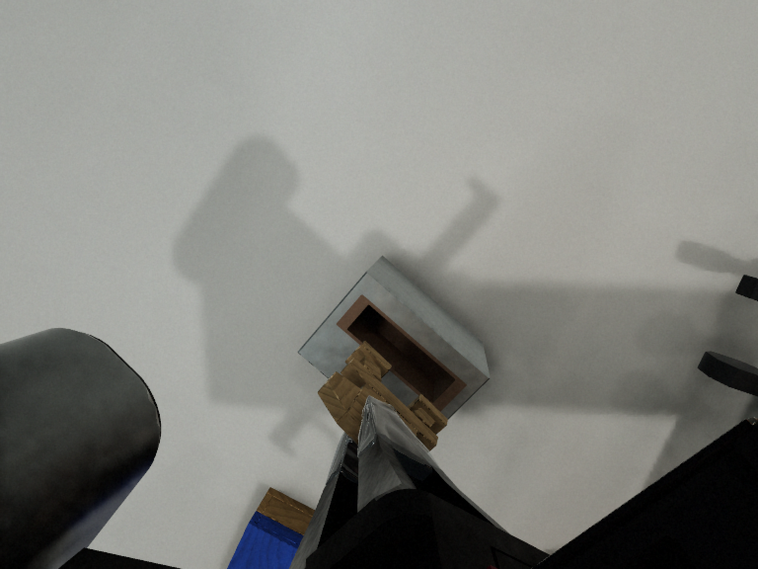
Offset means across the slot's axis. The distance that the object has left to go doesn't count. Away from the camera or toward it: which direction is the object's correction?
Toward the camera.
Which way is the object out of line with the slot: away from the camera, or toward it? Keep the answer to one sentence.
It is out of line away from the camera.
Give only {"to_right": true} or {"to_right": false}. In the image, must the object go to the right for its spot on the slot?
{"to_right": false}
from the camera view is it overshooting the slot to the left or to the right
to the right
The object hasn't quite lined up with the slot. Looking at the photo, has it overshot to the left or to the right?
It has overshot to the right.
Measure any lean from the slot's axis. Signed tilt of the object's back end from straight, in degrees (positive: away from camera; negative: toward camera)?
+3°
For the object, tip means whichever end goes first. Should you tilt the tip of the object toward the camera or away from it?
away
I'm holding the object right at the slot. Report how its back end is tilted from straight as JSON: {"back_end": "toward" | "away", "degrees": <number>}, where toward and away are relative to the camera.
{"back_end": "away", "degrees": 3}
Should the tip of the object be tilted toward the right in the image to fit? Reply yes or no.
no
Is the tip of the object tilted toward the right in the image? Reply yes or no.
yes
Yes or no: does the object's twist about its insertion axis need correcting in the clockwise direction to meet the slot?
No
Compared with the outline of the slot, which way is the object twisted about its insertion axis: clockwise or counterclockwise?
It's twisted clockwise.
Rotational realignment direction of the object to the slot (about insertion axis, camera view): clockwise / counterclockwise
counterclockwise
